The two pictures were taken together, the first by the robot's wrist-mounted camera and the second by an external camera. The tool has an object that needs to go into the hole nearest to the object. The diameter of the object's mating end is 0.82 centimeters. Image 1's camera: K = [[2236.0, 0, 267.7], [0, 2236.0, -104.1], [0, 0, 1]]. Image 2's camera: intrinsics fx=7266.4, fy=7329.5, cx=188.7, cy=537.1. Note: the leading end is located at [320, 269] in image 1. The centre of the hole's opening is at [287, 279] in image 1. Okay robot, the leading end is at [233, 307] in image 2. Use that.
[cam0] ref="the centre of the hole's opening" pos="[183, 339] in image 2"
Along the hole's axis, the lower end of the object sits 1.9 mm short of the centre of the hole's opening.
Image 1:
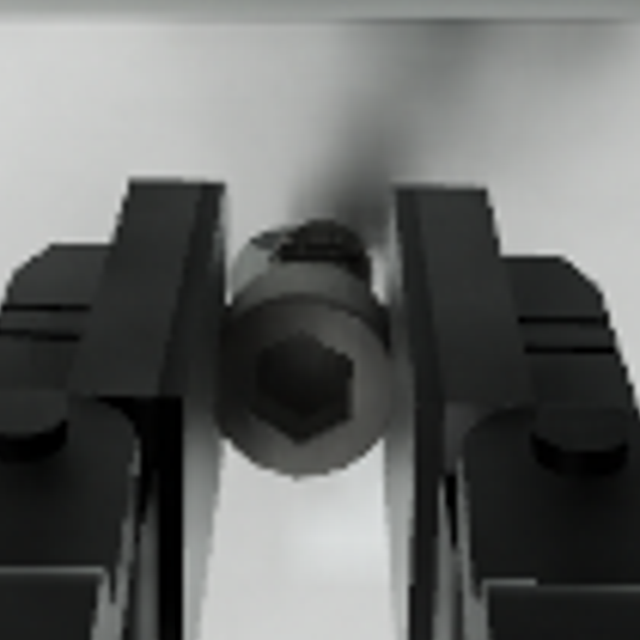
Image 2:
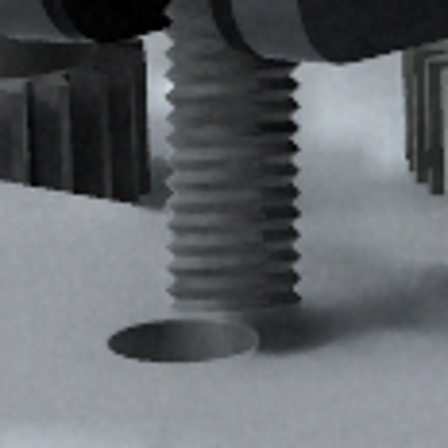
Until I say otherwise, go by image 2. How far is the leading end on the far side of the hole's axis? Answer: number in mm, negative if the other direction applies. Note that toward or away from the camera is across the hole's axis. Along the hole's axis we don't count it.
-0.1

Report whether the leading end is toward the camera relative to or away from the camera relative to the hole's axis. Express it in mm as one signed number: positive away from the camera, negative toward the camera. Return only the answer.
-0.1

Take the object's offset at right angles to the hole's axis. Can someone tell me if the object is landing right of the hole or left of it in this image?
It's landing right of it.

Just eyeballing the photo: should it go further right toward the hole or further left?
It should go further left.

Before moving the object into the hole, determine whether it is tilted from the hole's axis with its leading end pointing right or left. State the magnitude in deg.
Left, 2 degrees

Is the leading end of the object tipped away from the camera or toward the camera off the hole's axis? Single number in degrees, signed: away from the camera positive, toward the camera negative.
-13

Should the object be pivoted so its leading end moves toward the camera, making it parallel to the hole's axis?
No
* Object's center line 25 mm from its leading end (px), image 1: [303, 371]
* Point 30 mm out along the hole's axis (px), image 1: [309, 487]
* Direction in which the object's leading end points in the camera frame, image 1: [0.07, -0.11, 0.99]
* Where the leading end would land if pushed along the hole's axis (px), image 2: [234, 337]
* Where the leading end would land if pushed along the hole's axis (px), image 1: [319, 258]

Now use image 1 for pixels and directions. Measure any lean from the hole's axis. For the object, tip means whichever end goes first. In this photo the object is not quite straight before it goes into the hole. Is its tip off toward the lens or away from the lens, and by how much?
Away from the lens, 12°

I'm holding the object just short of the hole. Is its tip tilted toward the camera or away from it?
Away from the camera.
